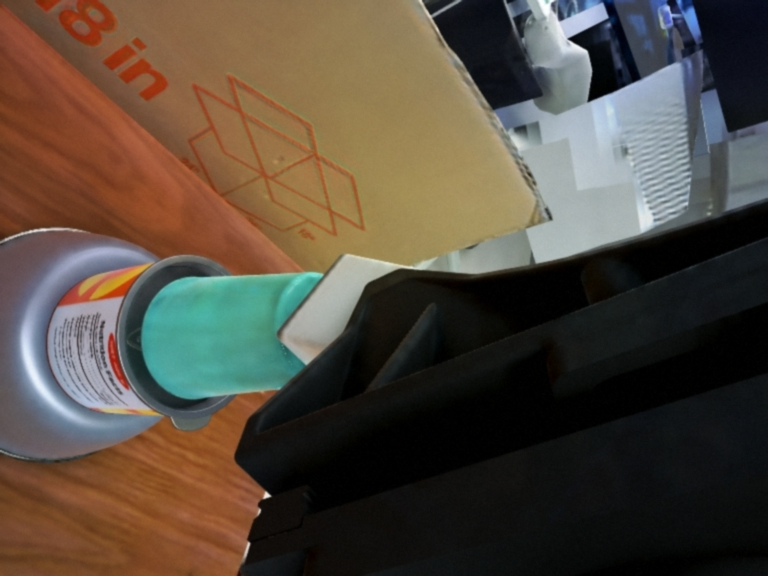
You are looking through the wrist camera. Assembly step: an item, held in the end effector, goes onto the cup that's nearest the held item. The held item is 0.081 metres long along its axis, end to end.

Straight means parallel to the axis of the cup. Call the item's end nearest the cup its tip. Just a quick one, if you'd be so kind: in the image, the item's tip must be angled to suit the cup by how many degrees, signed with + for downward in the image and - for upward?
+10°

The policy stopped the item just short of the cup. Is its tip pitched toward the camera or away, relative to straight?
Its tip is pitched away from the camera.

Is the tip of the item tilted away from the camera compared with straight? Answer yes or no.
yes
